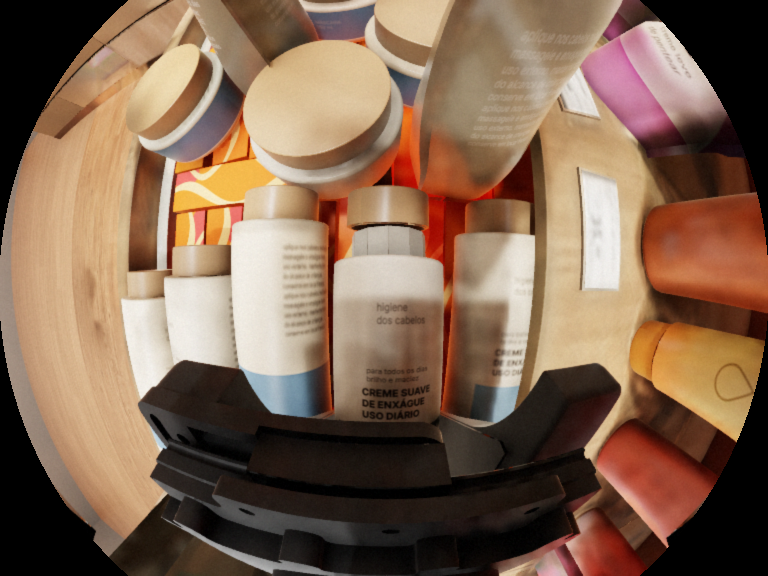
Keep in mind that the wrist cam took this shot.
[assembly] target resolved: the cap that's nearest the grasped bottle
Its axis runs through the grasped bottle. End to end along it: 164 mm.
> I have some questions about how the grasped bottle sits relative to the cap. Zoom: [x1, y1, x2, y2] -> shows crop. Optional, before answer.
[290, 150, 610, 470]
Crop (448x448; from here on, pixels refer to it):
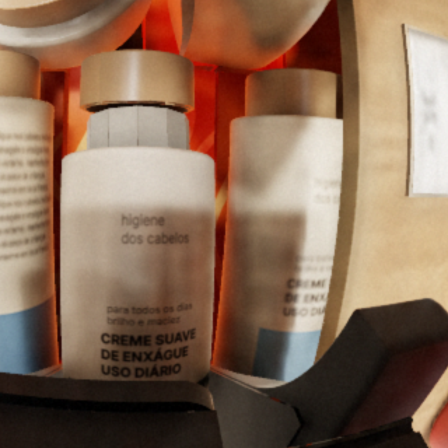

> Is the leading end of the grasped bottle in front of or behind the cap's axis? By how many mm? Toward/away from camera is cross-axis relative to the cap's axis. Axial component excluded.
Unclear from this view: probably between 16.0 mm in front and 4.0 mm behind. I'd look again from closer, or from another side.

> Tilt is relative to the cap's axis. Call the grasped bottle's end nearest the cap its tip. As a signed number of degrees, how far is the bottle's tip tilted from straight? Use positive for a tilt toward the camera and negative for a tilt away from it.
-10°
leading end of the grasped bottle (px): (138, 120)
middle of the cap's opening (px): (137, 110)
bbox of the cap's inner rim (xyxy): [85, 103, 188, 115]
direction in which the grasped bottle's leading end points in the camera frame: [0.01, -1.00, 0.07]
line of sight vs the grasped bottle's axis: 75 deg
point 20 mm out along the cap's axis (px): (136, 160)
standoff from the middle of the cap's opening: 4.5 mm
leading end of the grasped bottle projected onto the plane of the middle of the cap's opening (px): (138, 109)
